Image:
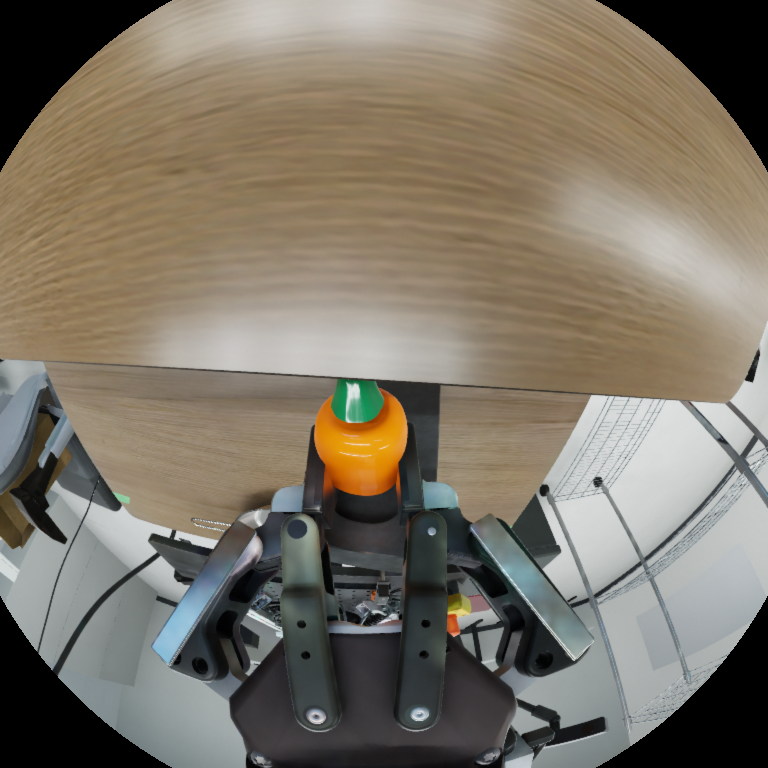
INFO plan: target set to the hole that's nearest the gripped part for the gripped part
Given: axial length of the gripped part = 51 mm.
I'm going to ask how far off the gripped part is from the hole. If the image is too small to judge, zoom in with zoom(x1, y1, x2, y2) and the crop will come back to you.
zoom(230, 290, 500, 560)
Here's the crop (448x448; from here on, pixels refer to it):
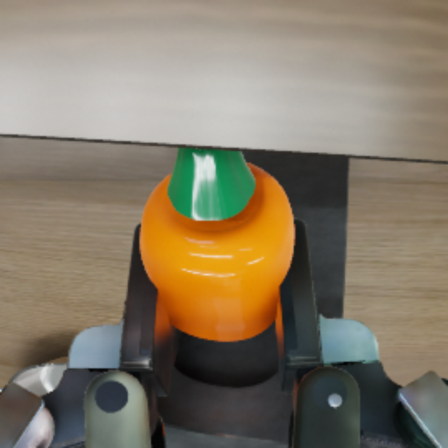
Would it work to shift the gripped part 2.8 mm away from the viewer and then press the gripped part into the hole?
Not yet. Tilt the gripped part's tail end 12° away from the viewer, pivoting on its leading end. Then make that move, and slide it straight in.
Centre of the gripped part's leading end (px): (222, 288)
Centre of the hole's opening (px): (229, 336)
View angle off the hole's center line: 37°
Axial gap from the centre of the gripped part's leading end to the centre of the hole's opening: 24.8 mm
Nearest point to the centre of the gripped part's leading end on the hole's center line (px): (222, 279)
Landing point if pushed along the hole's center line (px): (229, 344)
